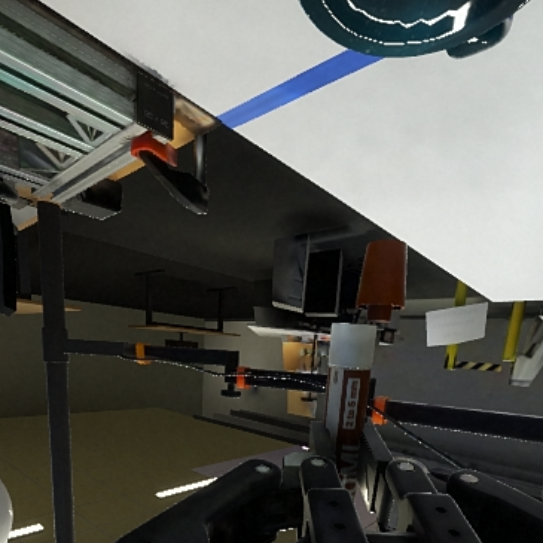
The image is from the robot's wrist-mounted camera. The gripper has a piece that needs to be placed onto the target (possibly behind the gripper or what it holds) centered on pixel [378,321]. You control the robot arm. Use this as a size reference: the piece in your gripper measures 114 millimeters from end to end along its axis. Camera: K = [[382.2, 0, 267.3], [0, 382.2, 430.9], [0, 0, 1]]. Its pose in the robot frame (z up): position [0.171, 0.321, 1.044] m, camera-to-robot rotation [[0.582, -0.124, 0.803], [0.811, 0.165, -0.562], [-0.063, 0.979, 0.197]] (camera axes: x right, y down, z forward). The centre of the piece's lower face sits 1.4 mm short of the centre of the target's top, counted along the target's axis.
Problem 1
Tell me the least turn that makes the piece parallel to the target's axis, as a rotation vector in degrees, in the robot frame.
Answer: [-2, -4, 0]

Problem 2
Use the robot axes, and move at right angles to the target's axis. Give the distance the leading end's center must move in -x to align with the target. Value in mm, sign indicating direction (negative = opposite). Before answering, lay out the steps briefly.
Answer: Move right ≈ 9.0 mm, along [0.38, 0.93, 0.00]
Move away from the camera ≈ -0.3 mm, along [0.93, -0.38, 0.00]
x: 9.0 × 0.38 + -0.3 × 0.93 = 3.1 mm
Answer: -3.1

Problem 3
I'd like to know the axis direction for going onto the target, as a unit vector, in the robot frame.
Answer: [0.00, 0.00, -1.00]

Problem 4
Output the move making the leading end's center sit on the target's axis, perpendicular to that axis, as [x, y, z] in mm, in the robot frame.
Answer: [3.1, 8.5, 0.0]

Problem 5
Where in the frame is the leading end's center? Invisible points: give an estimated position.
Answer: (354,324)

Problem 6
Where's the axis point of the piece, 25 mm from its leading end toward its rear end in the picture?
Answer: (347,386)

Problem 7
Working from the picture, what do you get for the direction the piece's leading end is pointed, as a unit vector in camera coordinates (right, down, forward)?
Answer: [0.05, -0.96, -0.27]

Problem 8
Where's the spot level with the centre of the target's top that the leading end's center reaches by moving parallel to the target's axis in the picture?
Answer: (354,320)

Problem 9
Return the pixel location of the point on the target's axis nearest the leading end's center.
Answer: (377,325)
